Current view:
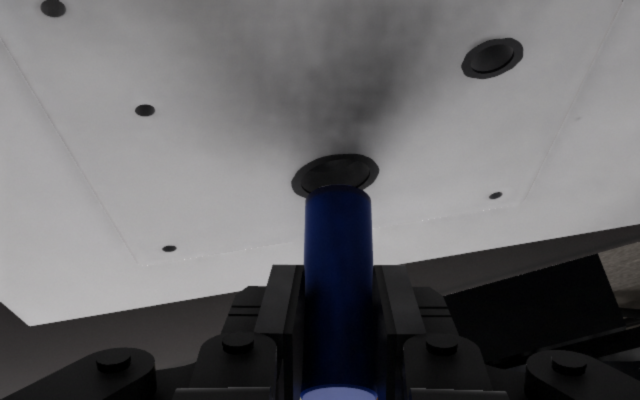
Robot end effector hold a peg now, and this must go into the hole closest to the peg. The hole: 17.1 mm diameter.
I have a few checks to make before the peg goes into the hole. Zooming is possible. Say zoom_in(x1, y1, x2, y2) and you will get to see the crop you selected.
zoom_in(210, 80, 530, 400)
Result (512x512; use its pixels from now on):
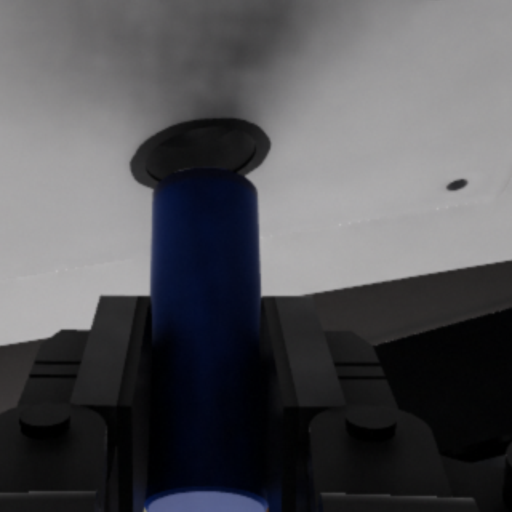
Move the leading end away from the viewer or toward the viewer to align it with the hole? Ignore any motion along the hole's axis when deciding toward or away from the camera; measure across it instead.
toward
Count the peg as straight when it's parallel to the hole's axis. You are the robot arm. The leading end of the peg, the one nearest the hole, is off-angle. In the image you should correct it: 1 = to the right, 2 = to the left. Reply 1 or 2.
2
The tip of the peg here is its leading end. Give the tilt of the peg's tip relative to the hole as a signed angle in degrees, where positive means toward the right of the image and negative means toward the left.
+10°
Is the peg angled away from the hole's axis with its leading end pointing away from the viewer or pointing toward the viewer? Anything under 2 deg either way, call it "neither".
away
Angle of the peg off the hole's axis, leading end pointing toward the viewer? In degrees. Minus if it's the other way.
-5
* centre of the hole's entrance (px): [200, 157]
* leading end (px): [205, 194]
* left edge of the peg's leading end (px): [153, 197]
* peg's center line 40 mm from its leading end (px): [205, 444]
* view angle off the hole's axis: 60 deg
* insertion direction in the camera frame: [-0.17, -0.86, 0.47]
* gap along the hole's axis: 4 mm
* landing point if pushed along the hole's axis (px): [200, 171]
